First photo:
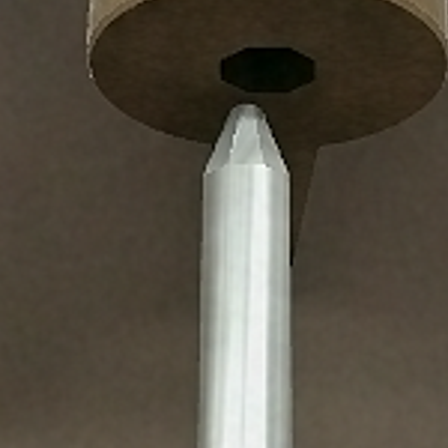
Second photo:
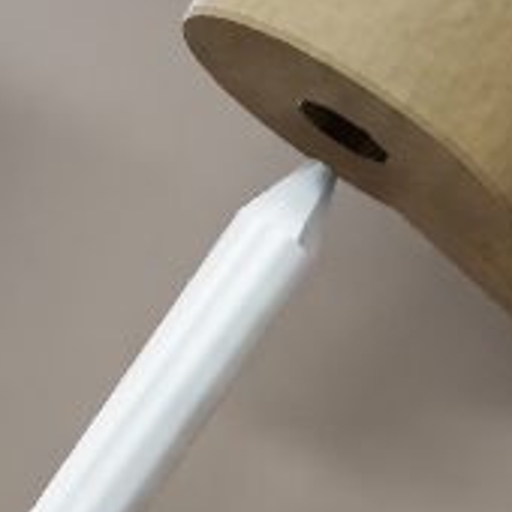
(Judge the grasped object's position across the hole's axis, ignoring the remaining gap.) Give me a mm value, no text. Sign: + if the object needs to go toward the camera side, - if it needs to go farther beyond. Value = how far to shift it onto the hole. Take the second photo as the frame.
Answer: 2.8
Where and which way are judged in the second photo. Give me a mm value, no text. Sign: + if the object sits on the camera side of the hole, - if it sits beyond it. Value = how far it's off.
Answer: -2.8
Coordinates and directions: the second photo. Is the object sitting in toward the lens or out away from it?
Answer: out
